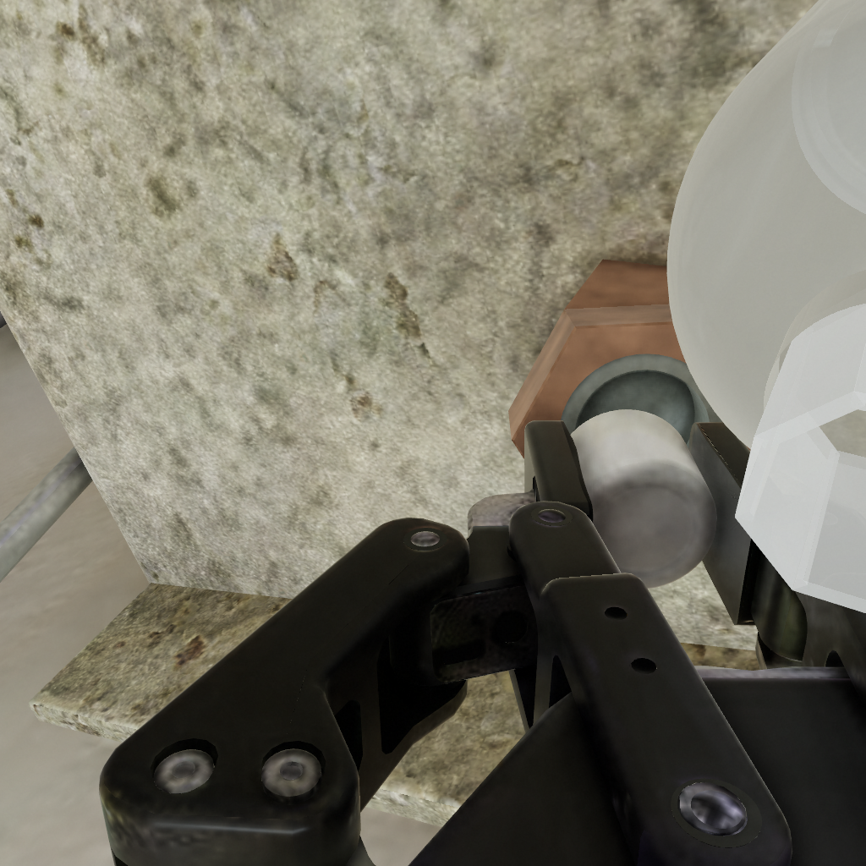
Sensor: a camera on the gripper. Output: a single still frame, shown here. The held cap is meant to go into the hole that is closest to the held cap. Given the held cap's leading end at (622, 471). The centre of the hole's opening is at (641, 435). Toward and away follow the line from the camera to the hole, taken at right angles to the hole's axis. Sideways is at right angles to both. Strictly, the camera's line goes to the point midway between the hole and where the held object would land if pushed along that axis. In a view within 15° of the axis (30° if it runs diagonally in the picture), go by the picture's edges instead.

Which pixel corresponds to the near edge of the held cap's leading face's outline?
(591, 417)
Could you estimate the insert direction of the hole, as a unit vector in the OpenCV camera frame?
[0.05, -0.28, 0.96]
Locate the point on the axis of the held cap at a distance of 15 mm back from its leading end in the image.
(635, 506)
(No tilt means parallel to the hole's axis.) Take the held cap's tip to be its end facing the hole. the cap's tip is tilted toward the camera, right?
yes
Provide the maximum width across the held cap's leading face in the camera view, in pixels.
136
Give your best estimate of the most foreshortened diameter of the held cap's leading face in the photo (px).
119
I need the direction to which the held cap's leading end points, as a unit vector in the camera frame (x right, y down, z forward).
[0.04, -0.39, 0.92]
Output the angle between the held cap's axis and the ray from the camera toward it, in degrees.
27
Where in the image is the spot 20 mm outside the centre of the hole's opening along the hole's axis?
(659, 463)
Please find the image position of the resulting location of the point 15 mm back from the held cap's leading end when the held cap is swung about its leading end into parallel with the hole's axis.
(634, 497)
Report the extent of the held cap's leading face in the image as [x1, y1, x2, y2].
[554, 408, 689, 529]
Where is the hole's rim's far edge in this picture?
(671, 490)
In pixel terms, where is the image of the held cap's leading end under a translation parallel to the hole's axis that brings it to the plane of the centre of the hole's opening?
(606, 437)
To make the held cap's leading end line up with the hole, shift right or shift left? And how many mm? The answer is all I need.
7.1 mm right
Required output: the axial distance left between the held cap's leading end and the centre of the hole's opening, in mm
23.4
